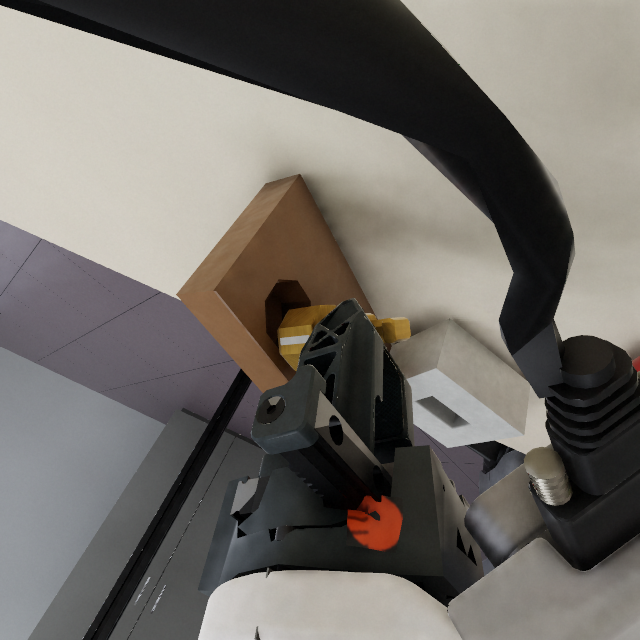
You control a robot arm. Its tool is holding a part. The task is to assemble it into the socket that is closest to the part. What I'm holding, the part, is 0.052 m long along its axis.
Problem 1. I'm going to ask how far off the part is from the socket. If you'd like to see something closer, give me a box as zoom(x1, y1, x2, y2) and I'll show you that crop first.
zoom(240, 230, 450, 440)
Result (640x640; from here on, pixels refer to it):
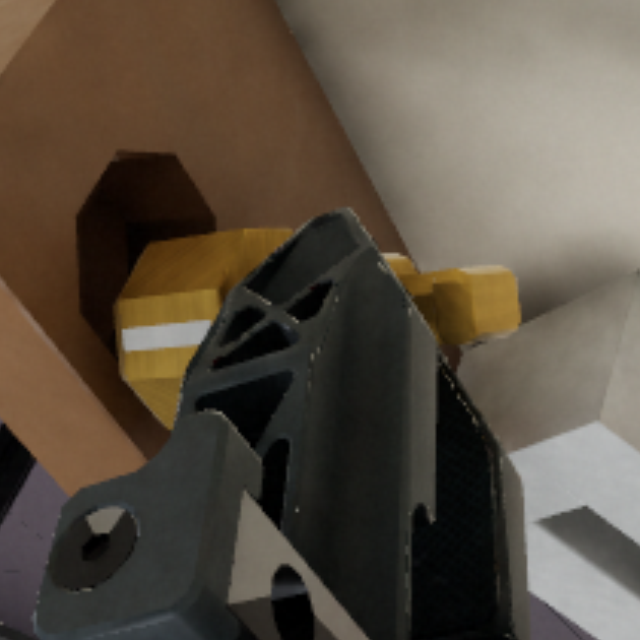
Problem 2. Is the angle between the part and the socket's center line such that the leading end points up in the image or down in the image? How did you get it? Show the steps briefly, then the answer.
Leading end at [166, 335]
50 mm back along its center line: [485, 303]
If it were straight, that would be at [489, 332]
The difference has a component of 29.8 px up in the image
At about 8.25 px/mm, that's 29.8 / 8.25 = 3.6 mm
Its back end leans asin(3.6 / 50) = 4° that way, so its leading end points down in the image
Answer: down
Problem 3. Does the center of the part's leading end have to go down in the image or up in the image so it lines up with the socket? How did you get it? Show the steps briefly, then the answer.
Leading end at [166, 335], socket at [152, 261]
Gap along the axis ≈ 2.1 mm
Pushed straight in, it lands at [155, 335]
Its miss has a component of 73.5 px down in the image
Scale that way ≈ 6.95 px/mm
Offset = 73.5 / 6.95 = 10.6 mm
Answer: up
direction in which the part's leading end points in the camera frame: [-0.81, 0.10, 0.58]
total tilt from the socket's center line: 4 degrees
